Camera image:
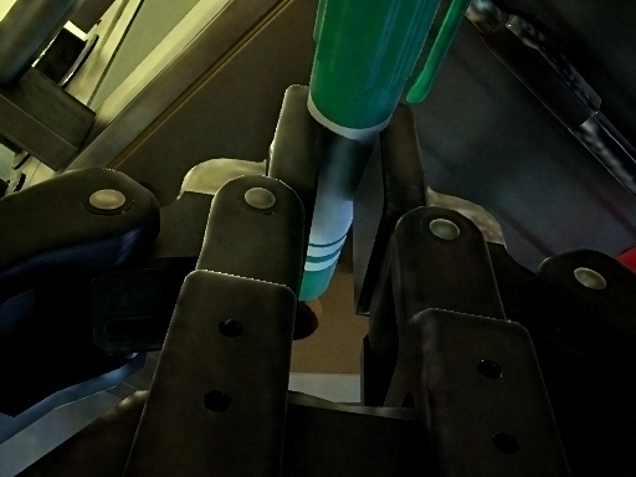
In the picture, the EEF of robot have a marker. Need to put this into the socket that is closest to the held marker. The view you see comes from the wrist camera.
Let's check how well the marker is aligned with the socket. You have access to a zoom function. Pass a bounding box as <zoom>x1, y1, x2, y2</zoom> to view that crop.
<zoom>160, 110, 430, 380</zoom>
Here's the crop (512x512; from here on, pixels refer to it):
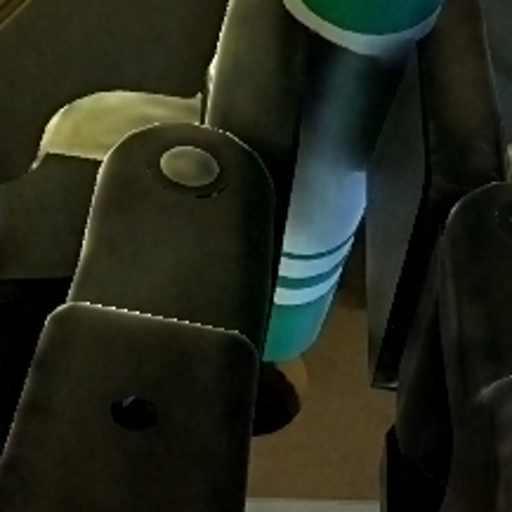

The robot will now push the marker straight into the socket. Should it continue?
Not yet. Tilt the marker's back end 4° further from the camera, pivoting on its leading end. Shift the marker 4.5 mm nearer to the camera. Then slide it straight in.

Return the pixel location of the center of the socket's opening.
[249, 380]

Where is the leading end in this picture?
[270, 313]

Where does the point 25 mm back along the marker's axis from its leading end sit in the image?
[290, 242]

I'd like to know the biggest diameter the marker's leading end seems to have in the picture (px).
104 px

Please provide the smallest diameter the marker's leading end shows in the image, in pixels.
97 px

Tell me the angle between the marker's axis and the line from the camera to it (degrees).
21°

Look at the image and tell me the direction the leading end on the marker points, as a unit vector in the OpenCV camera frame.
[-0.12, 0.39, 0.91]

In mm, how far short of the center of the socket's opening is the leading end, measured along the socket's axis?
14.5 mm

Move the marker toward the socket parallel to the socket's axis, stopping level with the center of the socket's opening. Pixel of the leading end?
[258, 353]

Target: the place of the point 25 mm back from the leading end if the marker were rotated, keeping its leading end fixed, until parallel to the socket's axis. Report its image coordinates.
[293, 229]
